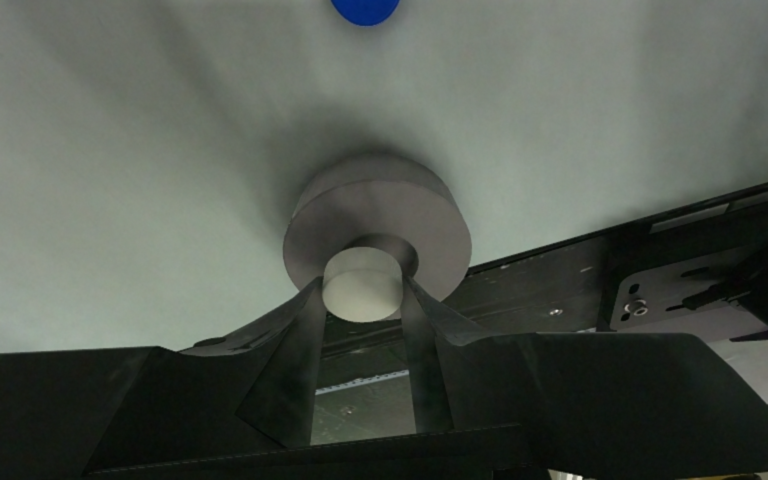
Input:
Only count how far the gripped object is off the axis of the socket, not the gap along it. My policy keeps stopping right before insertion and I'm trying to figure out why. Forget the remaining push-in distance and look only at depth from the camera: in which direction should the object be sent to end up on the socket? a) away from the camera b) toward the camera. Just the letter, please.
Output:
b
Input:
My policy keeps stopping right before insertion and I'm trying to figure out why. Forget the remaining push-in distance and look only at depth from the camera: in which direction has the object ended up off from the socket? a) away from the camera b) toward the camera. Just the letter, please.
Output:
a
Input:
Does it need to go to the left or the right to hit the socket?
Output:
right
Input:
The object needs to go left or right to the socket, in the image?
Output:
Right
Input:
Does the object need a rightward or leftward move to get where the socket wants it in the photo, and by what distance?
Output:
Rightward, 9 mm
